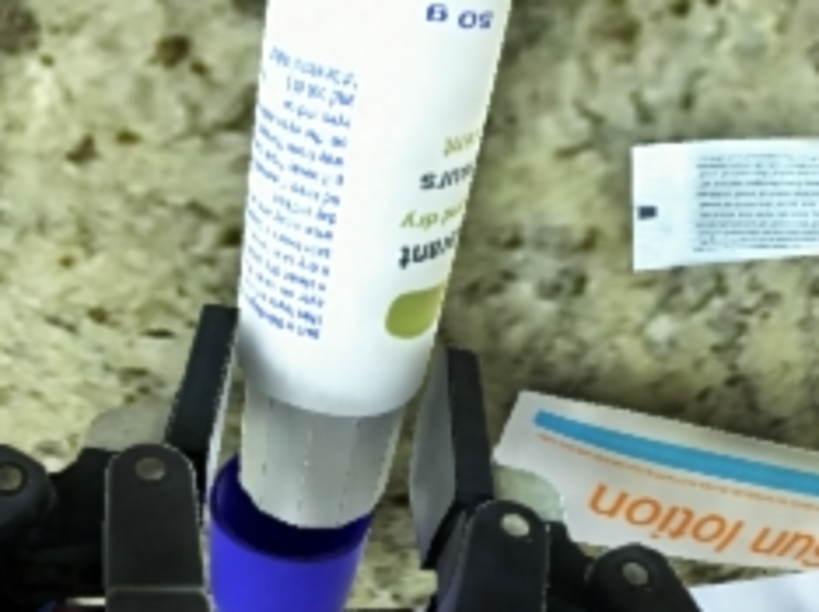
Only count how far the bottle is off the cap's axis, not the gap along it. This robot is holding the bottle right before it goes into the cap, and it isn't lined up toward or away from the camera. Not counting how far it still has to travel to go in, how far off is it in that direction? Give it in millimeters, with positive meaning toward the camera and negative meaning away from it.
-2 mm
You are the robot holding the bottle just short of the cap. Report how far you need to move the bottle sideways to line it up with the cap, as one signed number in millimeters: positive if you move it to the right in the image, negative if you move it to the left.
-3 mm
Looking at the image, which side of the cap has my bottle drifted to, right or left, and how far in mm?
Right, 3 mm
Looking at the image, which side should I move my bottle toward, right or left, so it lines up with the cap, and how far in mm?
Left, 3 mm
